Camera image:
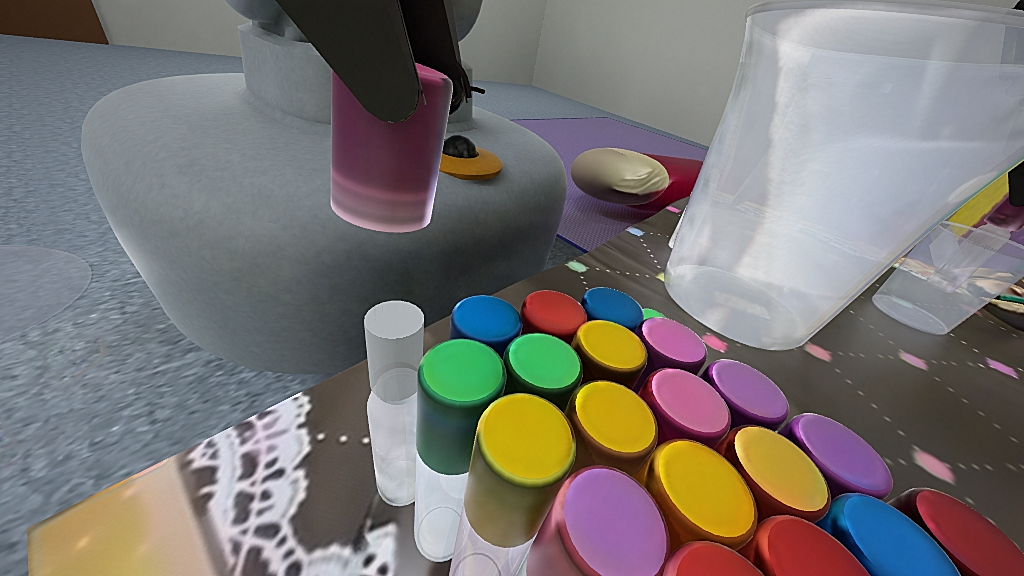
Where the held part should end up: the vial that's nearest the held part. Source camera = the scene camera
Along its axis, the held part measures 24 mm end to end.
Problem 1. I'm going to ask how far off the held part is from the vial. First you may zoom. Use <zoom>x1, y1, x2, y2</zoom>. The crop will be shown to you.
<zoom>210, 100, 510, 400</zoom>
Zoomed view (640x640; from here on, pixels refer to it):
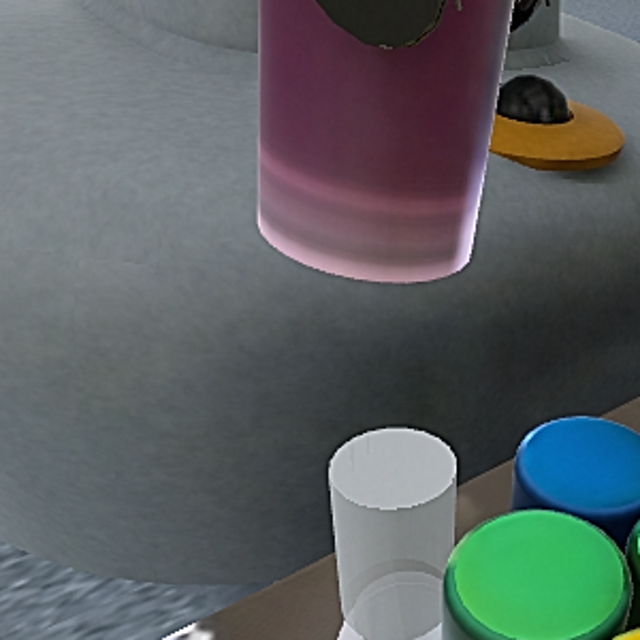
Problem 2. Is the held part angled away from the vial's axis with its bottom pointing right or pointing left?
Left
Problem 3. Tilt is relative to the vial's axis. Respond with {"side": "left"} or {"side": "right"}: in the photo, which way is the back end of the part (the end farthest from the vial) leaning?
{"side": "right"}
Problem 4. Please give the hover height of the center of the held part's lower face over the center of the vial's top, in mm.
25.4
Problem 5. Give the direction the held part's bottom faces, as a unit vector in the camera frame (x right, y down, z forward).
[-0.28, 0.80, 0.54]
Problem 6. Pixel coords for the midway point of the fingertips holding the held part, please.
(480, 46)
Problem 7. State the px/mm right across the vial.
10.2
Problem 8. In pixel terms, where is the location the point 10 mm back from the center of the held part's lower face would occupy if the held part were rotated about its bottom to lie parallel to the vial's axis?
(364, 113)
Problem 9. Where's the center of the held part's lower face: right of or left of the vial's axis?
Left
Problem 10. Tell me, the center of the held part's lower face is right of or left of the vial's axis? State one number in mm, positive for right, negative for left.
-1.5
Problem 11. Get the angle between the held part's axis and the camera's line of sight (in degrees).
65
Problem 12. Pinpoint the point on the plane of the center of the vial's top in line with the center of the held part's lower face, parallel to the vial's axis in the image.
(379, 461)
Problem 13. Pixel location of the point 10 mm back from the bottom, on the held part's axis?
(380, 116)
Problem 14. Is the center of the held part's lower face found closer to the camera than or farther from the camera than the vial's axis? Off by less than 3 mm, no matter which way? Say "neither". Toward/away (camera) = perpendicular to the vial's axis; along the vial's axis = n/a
neither
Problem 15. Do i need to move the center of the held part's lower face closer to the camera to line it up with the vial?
Yes
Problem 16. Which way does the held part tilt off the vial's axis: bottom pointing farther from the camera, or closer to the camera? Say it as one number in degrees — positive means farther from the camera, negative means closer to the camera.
0
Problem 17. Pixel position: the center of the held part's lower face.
(369, 234)
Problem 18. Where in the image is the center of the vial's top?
(394, 466)
